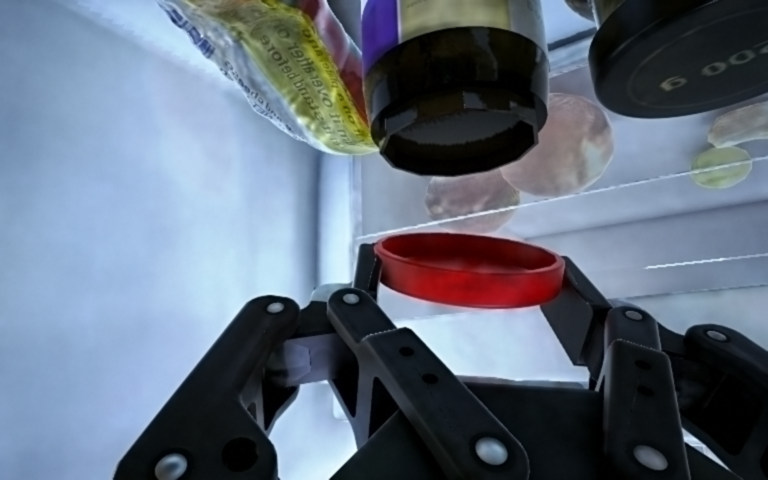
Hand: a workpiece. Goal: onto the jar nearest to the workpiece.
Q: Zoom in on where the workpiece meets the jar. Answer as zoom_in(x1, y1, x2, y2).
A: zoom_in(280, 10, 620, 350)
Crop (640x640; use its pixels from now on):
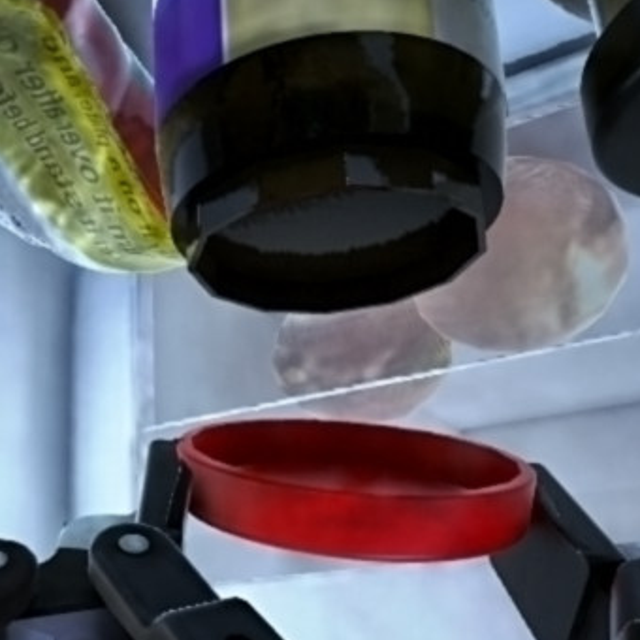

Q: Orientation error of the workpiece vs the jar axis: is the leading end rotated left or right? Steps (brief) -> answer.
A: Leading end at (350, 449)
10 mm back along its center line: (346, 502)
If it were straight, that would be at (354, 503)
The difference has a component of 8.7 px left
At about 5.54 px/mm, that's 8.7 / 5.54 = 1.6 mm
Its rear end leans asin(1.6 / 10) = 9° that way, so its leading end points right
=> right

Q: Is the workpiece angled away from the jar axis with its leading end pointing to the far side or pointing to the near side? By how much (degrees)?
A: near side, 24 deg
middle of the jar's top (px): (334, 260)
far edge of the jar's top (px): (339, 313)
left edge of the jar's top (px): (189, 275)
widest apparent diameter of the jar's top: 300 px
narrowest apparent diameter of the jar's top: 125 px
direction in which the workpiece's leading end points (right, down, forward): [0.05, -0.98, -0.19]
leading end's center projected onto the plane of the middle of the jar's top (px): (337, 259)
